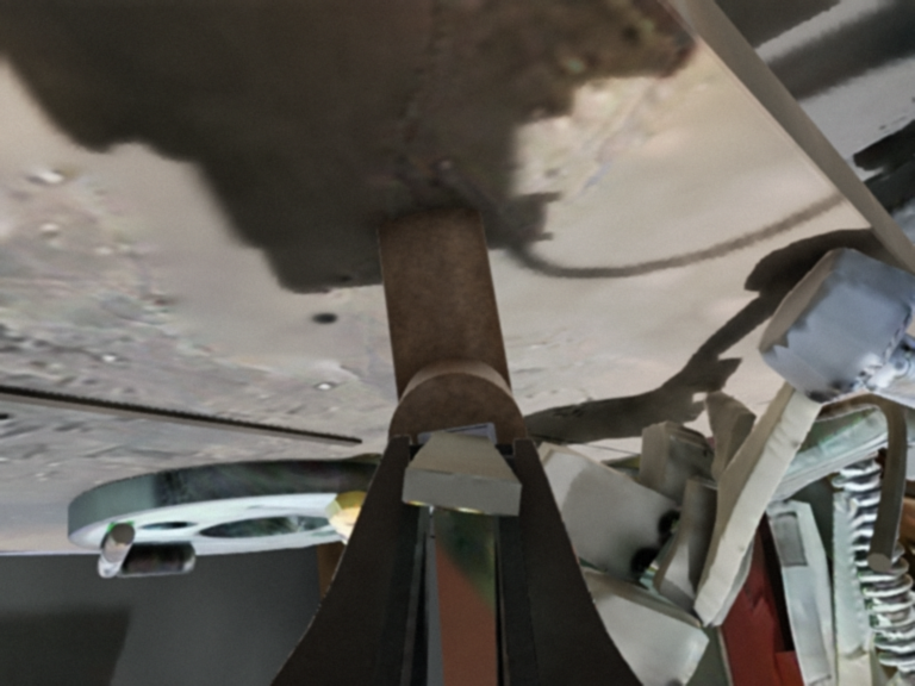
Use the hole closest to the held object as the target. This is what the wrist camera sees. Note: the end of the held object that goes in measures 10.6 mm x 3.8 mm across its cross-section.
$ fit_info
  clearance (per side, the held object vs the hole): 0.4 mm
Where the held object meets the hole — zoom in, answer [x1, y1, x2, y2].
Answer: [390, 390, 530, 530]
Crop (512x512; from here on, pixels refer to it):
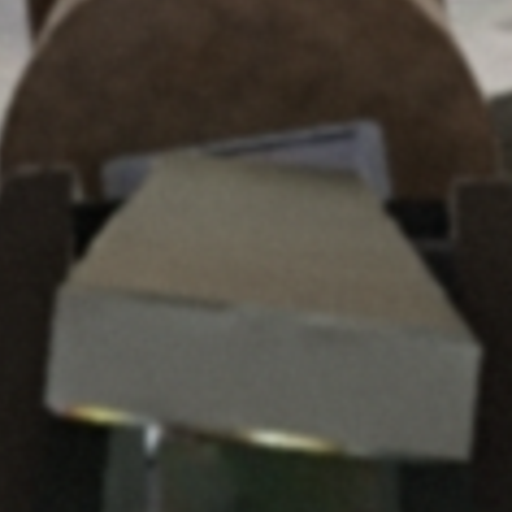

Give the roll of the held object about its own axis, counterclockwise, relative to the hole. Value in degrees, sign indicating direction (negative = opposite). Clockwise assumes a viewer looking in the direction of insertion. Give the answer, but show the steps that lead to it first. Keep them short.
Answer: Across its leading end, its midline runs from [154, 191] to [361, 213]
Matched to the hole, that would run from [154, 218] to [361, 186]
So it's rolled about 15° clockwise
So: -15

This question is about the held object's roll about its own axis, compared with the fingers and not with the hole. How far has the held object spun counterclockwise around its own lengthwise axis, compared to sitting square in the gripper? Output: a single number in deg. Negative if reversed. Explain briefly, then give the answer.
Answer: Across its leading end, its midline runs from [154, 191] to [361, 213]
Square in the fingers, that would run from [153, 202] to [362, 201]
So it's rolled about 6° clockwise
So: -6

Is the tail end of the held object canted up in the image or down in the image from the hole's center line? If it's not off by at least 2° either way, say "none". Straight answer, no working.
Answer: Up

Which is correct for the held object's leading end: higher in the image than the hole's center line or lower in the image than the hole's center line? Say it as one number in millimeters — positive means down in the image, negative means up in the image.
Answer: -0.3

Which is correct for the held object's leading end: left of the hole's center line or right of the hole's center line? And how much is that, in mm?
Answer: 0.4 mm right
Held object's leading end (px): [258, 202]
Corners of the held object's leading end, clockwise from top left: [158, 149], [366, 171], [357, 254], [149, 233]
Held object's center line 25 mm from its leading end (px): [258, 265]
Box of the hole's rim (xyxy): [119, 129, 377, 262]
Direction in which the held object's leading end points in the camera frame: [0.00, 0.03, 1.00]

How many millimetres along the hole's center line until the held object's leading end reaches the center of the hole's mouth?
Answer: Unclear from nearly end-on: about 0 to 14 mm. A side view would settle it.
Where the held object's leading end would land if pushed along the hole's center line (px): [257, 189]
